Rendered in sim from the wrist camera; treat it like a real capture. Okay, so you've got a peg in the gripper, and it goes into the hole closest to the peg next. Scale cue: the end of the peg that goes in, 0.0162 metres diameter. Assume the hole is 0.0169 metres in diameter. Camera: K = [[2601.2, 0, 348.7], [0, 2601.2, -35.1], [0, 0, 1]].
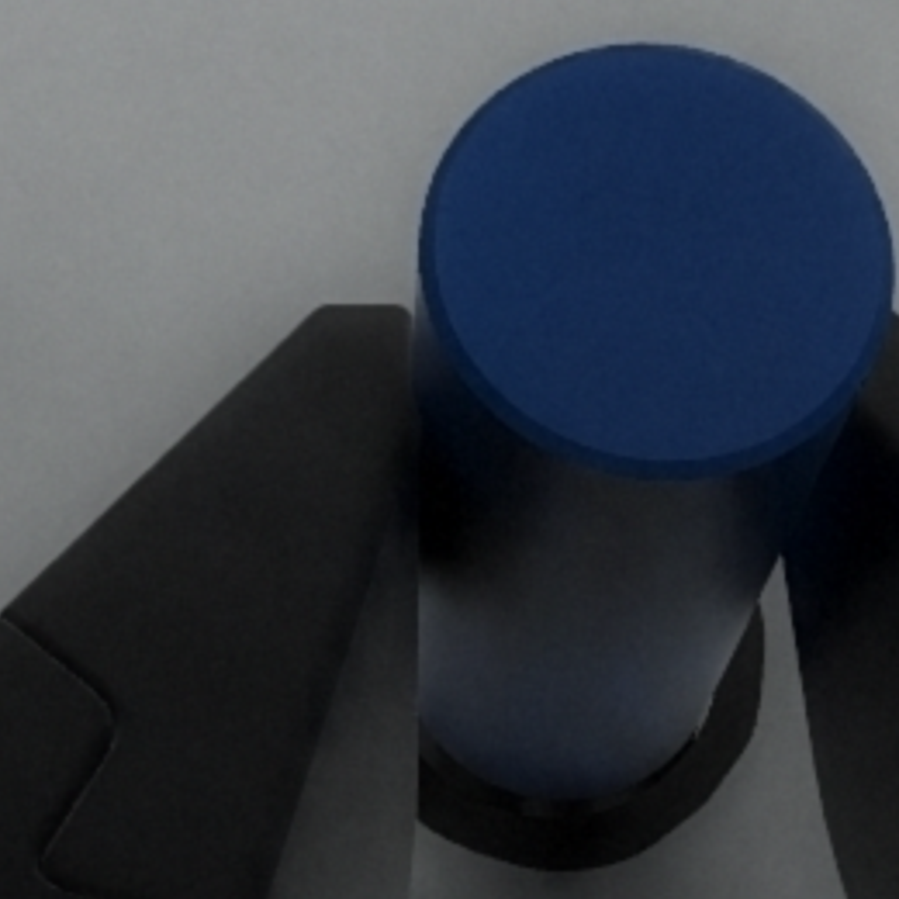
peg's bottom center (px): (557, 637)
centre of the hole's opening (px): (548, 643)
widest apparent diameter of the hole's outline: 345 px
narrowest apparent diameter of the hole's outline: 328 px
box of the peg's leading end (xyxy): [396, 482, 717, 802]
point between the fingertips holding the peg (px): (562, 421)
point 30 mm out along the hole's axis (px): (593, 442)
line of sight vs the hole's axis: 16°
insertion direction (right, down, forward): [0.00, 0.50, 0.87]
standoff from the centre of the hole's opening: 0.2 mm
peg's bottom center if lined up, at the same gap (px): (548, 642)
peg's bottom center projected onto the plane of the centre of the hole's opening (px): (556, 638)
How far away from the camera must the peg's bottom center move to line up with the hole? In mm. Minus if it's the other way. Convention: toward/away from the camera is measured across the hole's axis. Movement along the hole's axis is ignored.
-0.4
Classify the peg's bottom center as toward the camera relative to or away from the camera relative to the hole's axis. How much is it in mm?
away, 0.4 mm
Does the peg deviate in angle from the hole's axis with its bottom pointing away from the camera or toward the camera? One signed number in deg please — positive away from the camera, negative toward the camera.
0
